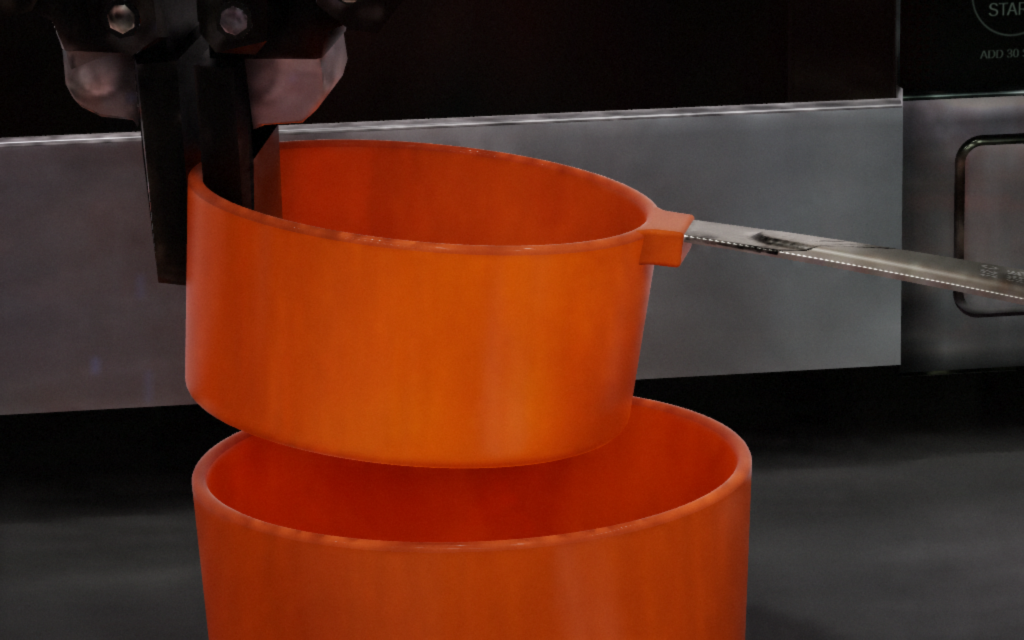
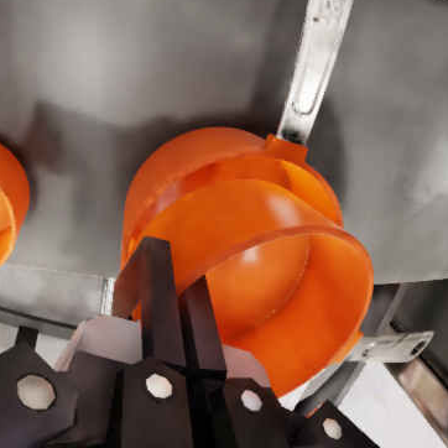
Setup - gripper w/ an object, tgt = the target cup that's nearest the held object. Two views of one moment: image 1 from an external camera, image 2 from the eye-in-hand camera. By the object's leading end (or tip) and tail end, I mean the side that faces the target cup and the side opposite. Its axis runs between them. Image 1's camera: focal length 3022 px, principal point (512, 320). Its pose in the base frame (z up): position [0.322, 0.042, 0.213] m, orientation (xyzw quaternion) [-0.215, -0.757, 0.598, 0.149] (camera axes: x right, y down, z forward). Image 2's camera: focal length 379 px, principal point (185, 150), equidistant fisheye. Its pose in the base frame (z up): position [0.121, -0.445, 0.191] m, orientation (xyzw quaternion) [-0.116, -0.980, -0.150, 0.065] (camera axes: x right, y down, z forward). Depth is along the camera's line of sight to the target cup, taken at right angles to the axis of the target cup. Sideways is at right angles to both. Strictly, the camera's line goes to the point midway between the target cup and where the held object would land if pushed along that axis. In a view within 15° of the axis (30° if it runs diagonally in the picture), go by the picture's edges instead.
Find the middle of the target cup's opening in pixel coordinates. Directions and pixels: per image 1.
(471, 459)

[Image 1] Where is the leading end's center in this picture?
(407, 401)

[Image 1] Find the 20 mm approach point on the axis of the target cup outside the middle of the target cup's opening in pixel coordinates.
(467, 336)

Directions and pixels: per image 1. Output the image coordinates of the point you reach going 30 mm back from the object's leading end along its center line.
(423, 217)

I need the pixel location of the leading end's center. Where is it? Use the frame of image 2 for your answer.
(224, 271)

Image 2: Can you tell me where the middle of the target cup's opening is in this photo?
(240, 264)

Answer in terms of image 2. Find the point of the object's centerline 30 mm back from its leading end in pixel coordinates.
(261, 331)

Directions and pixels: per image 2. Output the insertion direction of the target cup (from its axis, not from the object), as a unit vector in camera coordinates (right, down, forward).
[-0.16, -0.28, 0.95]

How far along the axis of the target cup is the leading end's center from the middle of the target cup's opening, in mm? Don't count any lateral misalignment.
9.5 mm

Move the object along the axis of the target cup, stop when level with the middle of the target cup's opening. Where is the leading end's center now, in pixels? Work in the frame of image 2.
(217, 257)

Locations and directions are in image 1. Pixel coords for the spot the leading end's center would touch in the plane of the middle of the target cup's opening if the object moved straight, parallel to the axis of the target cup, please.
(409, 459)

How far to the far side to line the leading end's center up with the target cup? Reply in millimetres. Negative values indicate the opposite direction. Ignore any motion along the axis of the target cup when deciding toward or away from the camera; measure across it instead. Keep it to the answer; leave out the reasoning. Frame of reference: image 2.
+7.5

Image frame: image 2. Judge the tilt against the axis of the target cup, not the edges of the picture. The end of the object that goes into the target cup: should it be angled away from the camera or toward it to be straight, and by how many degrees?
Away from the camera, 5°

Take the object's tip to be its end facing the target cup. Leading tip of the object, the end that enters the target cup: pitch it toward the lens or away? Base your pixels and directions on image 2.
Away

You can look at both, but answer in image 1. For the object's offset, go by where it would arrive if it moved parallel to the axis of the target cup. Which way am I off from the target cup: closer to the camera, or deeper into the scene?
Deeper into the scene.

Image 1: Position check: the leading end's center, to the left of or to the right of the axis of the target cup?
Left

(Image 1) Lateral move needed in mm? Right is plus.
9.8 mm
